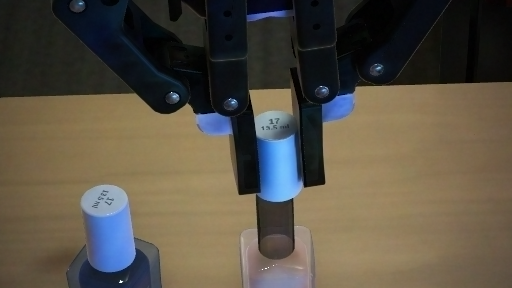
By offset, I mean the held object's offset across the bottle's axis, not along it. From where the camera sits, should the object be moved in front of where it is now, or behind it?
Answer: in front

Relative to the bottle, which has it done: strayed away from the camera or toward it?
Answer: away

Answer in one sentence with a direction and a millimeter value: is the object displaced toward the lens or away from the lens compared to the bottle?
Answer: It is displaced 4.0 mm away from the lens.

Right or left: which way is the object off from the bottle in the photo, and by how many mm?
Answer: Right, 1.3 mm

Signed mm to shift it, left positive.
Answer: 1.3 mm
